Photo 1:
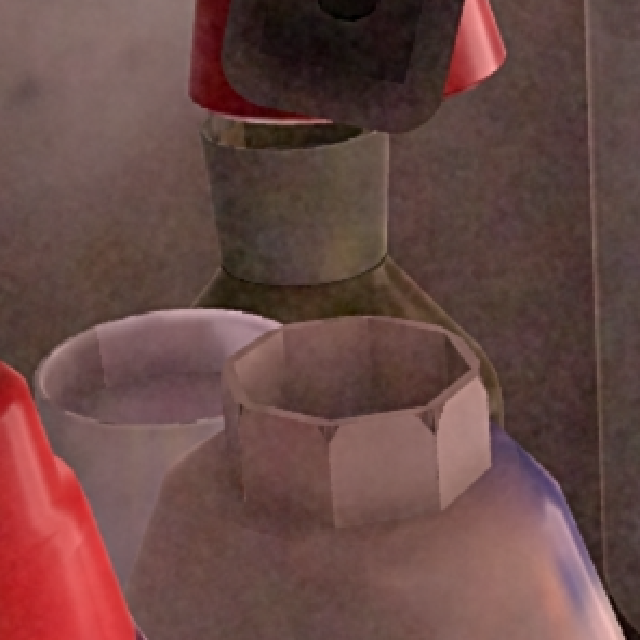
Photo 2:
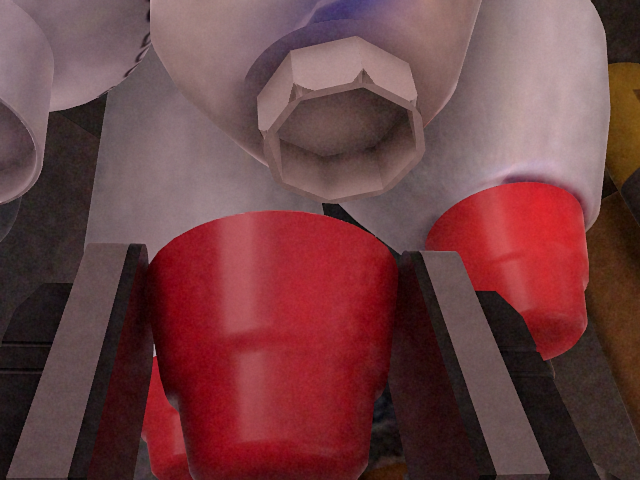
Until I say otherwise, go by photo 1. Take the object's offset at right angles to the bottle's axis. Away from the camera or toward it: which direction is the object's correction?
Toward the camera.

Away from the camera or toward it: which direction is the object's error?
Away from the camera.

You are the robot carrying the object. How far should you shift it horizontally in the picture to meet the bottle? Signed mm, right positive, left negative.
-1.7 mm

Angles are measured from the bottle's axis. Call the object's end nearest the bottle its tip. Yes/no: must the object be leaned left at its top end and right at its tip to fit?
no
